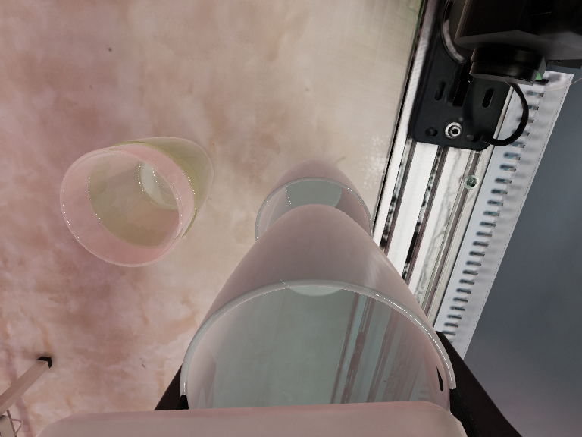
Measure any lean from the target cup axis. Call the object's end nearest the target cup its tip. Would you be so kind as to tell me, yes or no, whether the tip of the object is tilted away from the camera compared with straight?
Yes
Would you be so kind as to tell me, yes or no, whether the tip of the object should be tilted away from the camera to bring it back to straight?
No
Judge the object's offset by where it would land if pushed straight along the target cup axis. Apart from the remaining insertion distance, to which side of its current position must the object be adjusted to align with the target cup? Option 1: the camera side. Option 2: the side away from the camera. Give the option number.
2
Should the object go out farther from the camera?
Yes
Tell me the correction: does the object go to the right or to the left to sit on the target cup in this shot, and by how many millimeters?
To the left, 1 millimeter
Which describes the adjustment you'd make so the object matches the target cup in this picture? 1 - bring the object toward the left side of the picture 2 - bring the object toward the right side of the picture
1
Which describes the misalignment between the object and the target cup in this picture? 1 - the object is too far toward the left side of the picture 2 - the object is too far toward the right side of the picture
2
